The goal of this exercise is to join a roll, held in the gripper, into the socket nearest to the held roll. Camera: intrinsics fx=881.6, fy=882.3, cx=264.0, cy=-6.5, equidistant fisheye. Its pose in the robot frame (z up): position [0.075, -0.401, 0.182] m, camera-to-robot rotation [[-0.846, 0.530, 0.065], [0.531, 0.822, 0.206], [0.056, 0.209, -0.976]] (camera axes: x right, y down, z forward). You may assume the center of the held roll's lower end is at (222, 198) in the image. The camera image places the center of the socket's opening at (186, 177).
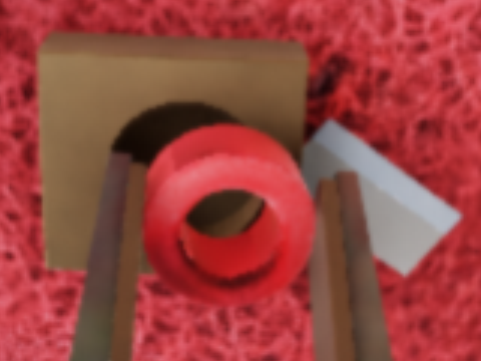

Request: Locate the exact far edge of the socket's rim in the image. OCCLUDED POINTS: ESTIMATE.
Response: (185, 248)
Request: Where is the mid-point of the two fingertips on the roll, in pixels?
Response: (229, 196)
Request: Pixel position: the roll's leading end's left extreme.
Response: (141, 199)
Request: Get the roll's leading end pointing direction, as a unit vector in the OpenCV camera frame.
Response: [-0.14, -0.20, 0.97]
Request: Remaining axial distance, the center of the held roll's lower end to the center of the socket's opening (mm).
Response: 5.1 mm
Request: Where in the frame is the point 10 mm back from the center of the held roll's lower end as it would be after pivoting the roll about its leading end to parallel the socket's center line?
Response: (223, 222)
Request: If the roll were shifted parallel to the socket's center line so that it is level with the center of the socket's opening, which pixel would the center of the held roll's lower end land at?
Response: (222, 187)
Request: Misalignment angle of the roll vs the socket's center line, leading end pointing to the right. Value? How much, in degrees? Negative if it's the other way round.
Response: -5
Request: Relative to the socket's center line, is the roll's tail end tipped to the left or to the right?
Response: right
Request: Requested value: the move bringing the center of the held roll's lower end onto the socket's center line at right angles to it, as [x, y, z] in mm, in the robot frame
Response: [4.7, -5.6, 0.0]
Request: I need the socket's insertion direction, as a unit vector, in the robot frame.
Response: [0.00, 0.00, -1.00]
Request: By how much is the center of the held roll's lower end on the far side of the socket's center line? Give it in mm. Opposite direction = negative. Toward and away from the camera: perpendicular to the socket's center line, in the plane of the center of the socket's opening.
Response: 2.0
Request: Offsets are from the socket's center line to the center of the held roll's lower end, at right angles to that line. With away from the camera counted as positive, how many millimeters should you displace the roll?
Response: -2.0 mm
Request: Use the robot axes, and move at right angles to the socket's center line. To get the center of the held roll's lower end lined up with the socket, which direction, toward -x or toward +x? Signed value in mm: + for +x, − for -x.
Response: 4.7
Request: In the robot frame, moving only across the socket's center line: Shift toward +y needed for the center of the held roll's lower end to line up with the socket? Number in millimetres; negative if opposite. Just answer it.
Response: -5.6
